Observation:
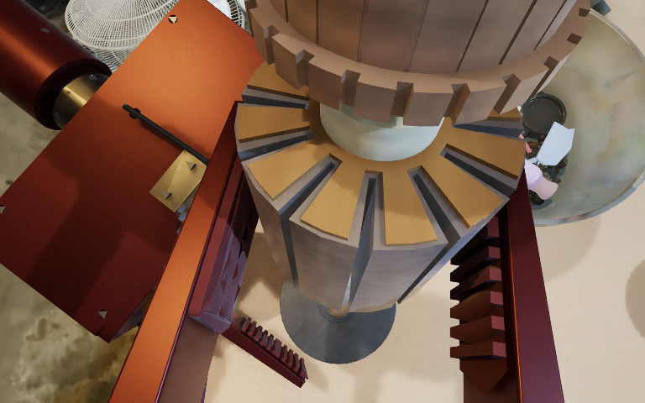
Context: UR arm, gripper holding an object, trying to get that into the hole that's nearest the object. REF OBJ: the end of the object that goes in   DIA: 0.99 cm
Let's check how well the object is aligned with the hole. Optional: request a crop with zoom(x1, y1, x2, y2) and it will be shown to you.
zoom(280, 240, 380, 340)
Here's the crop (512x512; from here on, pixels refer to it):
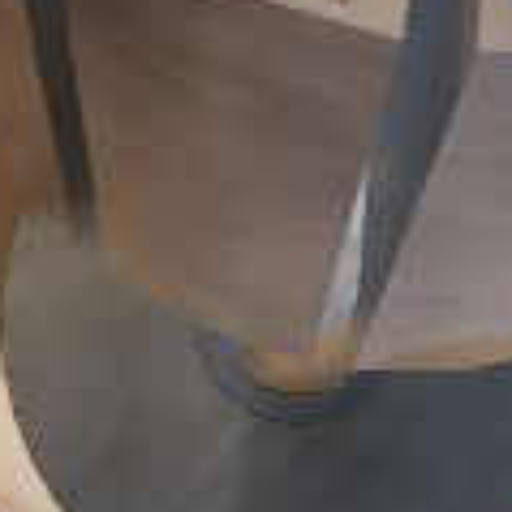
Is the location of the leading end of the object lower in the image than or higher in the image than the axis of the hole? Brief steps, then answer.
Leading end at (300, 286), hole at (296, 317)
Gap along the axis ≈ 3.4 mm
Pushed straight in, it lands at (300, 283)
Its miss has a component of 34.3 px toward the top of the picture
Scale that way ≈ 11.21 px/mm
Offset = 34.3 / 11.21 = 3.1 mm
=> higher
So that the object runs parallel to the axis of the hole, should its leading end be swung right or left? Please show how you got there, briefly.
Leading end at (300, 286)
50 mm back along its center line: (342, 103)
If it were straight, that would be at (301, 357)
The difference has a component of 43.2 px right
At about 15.55 px/mm, that's 43.2 / 15.55 = 2.8 mm
Its rear end leans asin(2.8 / 50) = 3° that way, so its leading end points left
=> right
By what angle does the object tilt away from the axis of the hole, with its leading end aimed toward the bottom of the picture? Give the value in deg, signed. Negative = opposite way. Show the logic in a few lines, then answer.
Leading end at (300, 286)
50 mm back along its center line: (342, 103)
If it were straight, that would be at (301, 357)
The difference has a component of 251.9 px toward the top of the picture
At about 15.94 px/mm, that's 251.9 / 15.94 = 15.8 mm
Its rear end leans asin(15.8 / 50) = 18° that way, so its leading end points toward the bottom of the picture
=> 18
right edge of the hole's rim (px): (372, 318)
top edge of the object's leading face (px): (299, 231)
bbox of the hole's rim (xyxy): [222, 241, 371, 395]
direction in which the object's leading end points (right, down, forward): [-0.01, 0.48, 0.88]
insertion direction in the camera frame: [0.04, 0.18, 0.98]
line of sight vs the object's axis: 14°
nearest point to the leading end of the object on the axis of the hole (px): (296, 321)
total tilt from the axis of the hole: 19°
